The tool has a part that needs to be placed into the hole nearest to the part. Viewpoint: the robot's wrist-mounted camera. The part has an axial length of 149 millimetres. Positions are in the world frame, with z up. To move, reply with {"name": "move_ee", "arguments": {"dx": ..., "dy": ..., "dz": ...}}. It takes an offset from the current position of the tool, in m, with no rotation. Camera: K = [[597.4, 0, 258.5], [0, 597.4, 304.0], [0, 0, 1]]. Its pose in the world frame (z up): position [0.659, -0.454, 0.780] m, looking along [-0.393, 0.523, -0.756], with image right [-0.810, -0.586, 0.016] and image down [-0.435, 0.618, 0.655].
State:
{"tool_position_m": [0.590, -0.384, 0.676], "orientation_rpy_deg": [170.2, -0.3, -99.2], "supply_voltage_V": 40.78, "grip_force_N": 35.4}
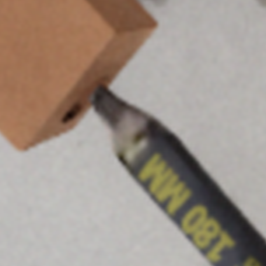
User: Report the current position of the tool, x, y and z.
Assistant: [0.590, -0.384, 0.676]
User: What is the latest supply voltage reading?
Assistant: 40.78 V
